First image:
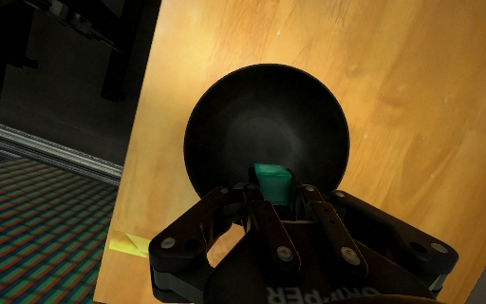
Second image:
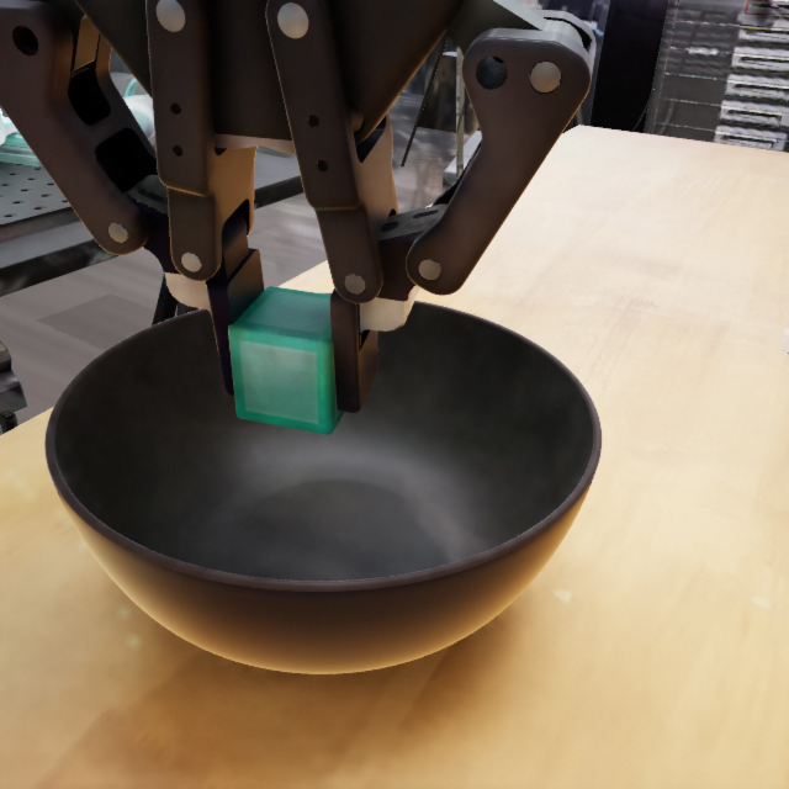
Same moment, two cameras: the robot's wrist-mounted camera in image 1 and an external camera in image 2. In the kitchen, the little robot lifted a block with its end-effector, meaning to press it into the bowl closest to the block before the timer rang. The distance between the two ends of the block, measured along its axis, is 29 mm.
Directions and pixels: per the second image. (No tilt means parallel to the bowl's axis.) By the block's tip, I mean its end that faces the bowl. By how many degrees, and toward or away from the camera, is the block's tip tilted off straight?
2 degrees, away from the camera.
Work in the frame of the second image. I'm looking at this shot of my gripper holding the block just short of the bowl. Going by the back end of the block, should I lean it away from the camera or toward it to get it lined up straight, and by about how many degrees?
Away from the camera, 2°
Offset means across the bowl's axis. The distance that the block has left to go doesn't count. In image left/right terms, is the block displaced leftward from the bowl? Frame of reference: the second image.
Yes
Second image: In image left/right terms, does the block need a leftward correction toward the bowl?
No
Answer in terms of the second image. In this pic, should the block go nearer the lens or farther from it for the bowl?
Farther
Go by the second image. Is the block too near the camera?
Yes
